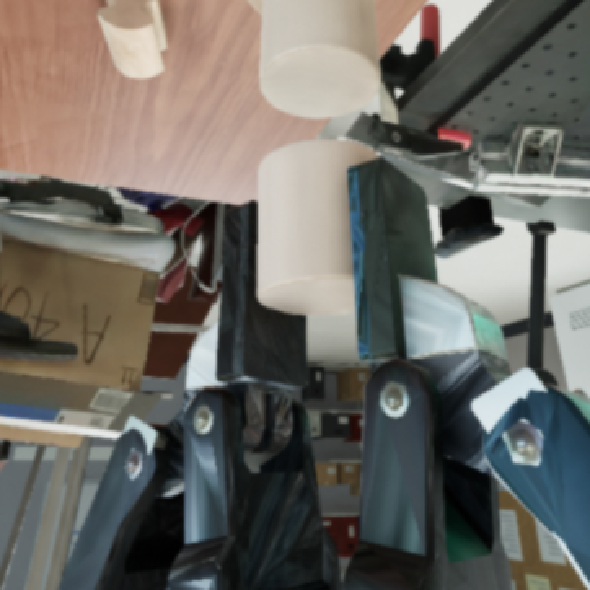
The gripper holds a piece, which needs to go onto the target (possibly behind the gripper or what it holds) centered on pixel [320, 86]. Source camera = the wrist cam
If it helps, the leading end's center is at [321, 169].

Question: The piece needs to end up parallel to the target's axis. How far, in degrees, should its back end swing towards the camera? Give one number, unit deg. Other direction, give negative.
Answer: -0.2

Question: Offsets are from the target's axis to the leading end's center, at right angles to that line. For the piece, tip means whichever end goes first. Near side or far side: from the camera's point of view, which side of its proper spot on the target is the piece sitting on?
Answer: Far side

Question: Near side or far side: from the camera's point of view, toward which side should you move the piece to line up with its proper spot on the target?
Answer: Near side

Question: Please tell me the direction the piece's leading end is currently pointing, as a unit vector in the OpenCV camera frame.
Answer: [-0.03, -0.87, 0.49]

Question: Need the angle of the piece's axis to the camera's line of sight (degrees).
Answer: 62.6 degrees

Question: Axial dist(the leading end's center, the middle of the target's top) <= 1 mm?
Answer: No

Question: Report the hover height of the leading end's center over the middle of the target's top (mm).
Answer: 18 mm

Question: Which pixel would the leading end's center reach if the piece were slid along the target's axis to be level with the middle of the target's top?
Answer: [319, 103]
